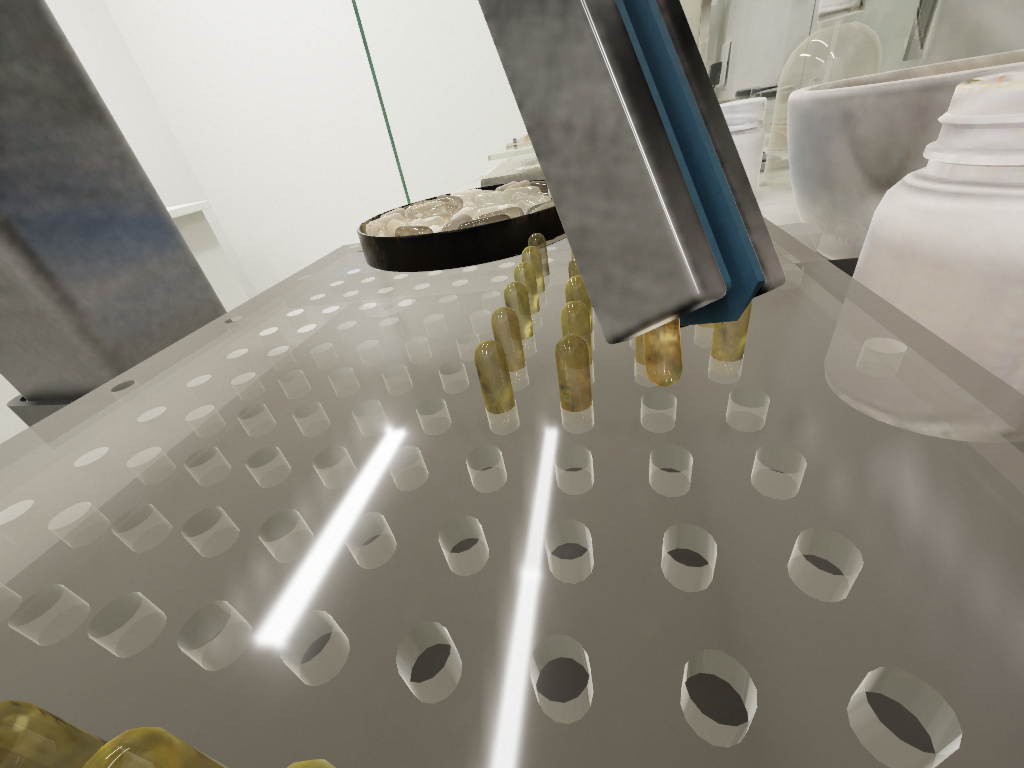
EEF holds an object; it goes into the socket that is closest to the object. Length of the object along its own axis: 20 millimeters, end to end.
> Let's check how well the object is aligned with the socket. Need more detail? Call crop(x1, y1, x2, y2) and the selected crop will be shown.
crop(590, 310, 720, 440)
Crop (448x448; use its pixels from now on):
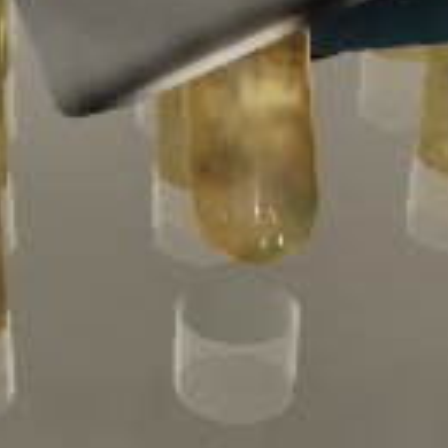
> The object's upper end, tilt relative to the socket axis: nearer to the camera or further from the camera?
further
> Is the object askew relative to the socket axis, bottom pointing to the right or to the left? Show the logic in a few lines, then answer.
Bottom at [259, 264]
10 mm back along its center line: [245, 72]
If it were straight, that would be at [269, 93]
The difference has a component of 24.8 px to the left
At about 21.54 px/mm, that's 24.8 / 21.54 = 1.2 mm
Its upper end leans asin(1.2 / 10) = 7° that way, so its bottom points to the right
=> right
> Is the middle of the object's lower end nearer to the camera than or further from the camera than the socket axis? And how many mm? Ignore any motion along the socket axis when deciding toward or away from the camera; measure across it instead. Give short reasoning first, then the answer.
Bottom at [259, 264], socket at [237, 309]
Gap along the axis ≈ 3.9 mm
Pushed straight in, it lands at [256, 325]
Its miss has a component of 14.9 px nearer to the camera
Scale that way ≈ 11.03 px/mm
Offset = 14.9 / 11.03 = 1.4 mm
=> 1.4 mm nearer
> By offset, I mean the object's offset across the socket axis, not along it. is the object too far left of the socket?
no
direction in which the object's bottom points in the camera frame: [0.14, 0.98, 0.17]
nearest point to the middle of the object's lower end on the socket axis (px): [239, 249]
